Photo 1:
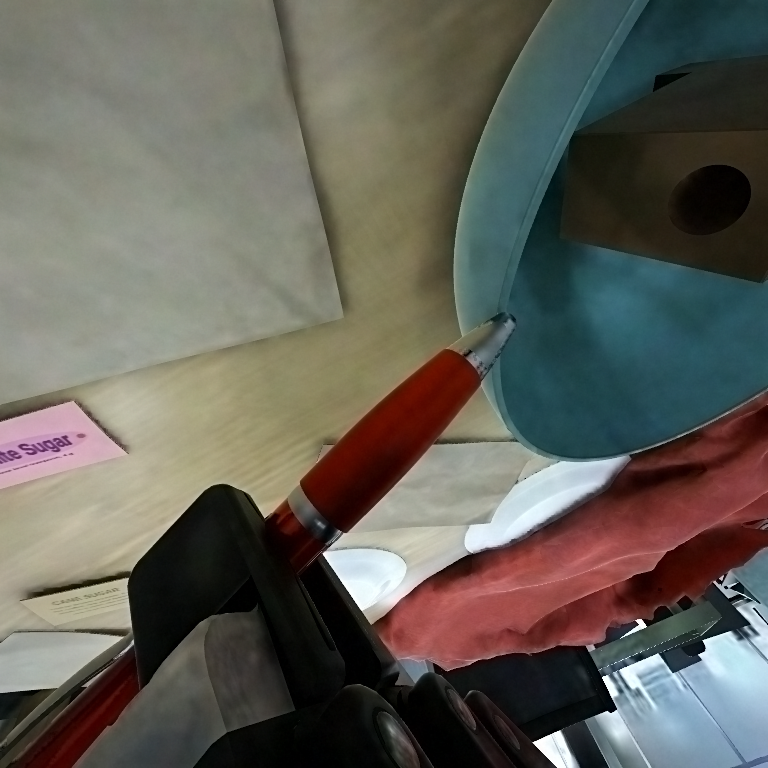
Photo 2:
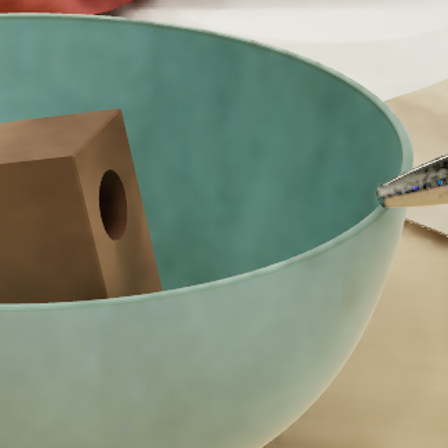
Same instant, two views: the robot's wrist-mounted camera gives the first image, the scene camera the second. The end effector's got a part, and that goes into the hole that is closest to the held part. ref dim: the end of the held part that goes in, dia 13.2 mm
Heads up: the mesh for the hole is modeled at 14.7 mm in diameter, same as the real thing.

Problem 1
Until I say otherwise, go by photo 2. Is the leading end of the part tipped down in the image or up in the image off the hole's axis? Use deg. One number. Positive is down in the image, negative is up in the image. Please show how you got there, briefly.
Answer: Leading end at (378,197)
10 mm back along its center line: (429,184)
If it were straight, that would be at (429,193)
The difference has a component of 8.7 px up in the image
At about 5.22 px/mm, that's 8.7 / 5.22 = 1.7 mm
Its tail end leans asin(1.7 / 10) = 10° that way, so its leading end points down in the image
Answer: 10
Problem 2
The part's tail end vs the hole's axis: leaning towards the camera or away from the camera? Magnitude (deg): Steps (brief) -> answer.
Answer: Leading end at (378,197)
10 mm back along its center line: (429,184)
If it were straight, that would be at (429,193)
The difference has a component of 1.5 px away from the camera
At about 1.19 px/mm, that's 1.5 / 1.19 = 1.3 mm
Its tail end leans asin(1.3 / 10) = 7° that way, so its leading end points towards the camera
Answer: 7° away
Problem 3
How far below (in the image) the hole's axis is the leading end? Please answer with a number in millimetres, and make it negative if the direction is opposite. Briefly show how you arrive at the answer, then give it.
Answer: Leading end at (378,197), hole at (113,205)
Gap along the axis ≈ 53.7 mm
Pushed straight in, it lands at (122,221)
Its miss has a component of 17.1 px down in the image
Scale that way ≈ 4.87 px/mm
Offset = 17.1 / 4.87 = 3.5 mm
Answer: 3.5
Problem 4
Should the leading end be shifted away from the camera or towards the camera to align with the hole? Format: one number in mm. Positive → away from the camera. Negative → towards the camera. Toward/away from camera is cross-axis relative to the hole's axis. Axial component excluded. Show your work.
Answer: Photo 2: leading end at (378,197), hole at (113,205)
Photo 1: leading end at (509,318), hole at (705,202)
Let g be the gap along the axis, d the offset away from photo 2's camera, and s the offset downward in photo 2
s ≈ 3.5 mm
In photo 2 it looks 51.2 mm out along the axis: 0.92 g + 0.38 d = 51.2
In photo 1 it looks 31.0 mm out along the axis: 0.49 g + 0.8 d + 0.33 s = 31.0
Solving: g = 53.9 mm, d = 4.3 mm
Answer: -4.3
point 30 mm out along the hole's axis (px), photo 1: (613,261)
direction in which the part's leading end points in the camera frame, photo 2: [-0.91, 0.25, 0.32]
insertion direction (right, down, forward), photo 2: [-0.90, 0.07, 0.44]
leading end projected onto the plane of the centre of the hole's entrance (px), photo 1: (677,211)
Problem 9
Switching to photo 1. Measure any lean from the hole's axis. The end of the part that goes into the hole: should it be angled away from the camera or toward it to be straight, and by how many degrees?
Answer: Away from the camera, 3°
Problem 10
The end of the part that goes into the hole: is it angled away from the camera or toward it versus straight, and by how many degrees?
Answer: Toward the camera, 3°
